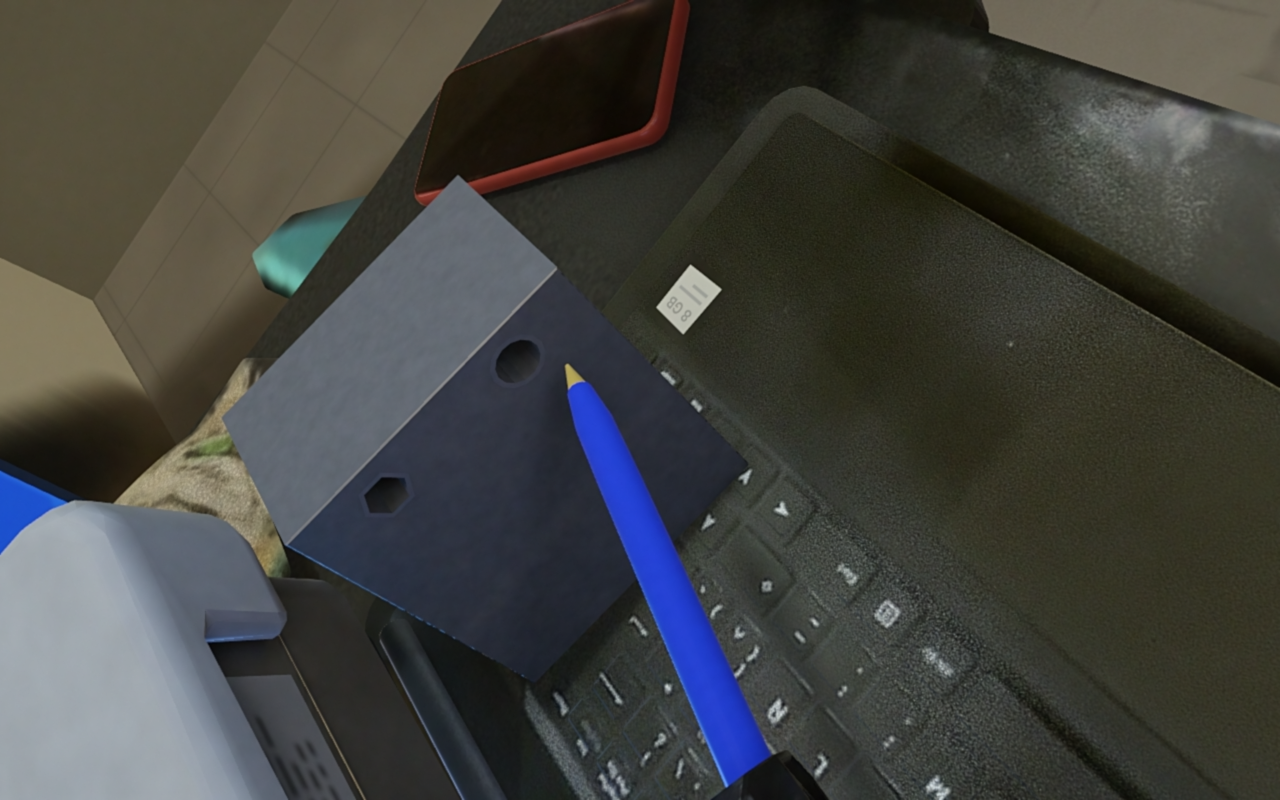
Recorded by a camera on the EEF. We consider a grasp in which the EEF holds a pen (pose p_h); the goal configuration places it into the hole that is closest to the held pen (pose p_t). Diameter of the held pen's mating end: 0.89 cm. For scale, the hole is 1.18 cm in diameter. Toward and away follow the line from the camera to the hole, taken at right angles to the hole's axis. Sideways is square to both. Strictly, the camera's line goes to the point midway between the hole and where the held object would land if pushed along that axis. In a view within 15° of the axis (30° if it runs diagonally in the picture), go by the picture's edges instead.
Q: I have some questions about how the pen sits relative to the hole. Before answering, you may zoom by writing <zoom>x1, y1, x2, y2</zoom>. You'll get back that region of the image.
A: <zoom>440, 240, 660, 460</zoom>
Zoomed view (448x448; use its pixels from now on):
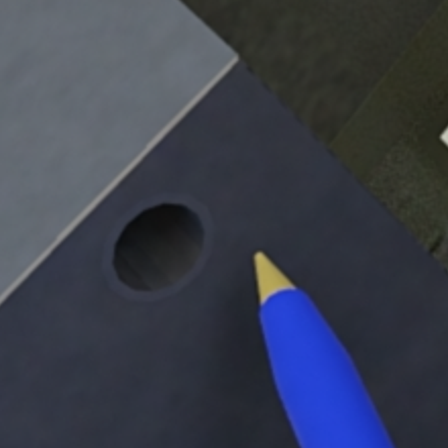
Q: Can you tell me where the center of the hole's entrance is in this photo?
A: (158, 247)
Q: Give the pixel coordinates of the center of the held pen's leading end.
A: (259, 256)
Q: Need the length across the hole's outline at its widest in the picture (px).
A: 102 px
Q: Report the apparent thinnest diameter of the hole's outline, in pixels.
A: 77 px
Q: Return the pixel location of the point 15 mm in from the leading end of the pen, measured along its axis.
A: (295, 336)
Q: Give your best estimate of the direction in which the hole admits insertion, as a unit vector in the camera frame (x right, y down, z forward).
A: [-0.51, -0.50, 0.70]
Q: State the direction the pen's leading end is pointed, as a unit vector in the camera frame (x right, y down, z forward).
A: [-0.30, -0.61, 0.73]
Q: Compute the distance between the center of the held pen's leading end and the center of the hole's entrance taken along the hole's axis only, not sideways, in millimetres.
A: 10.3 mm
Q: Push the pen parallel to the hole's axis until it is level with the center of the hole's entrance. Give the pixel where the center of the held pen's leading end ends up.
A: (218, 213)
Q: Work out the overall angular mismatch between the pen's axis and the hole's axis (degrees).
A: 13°
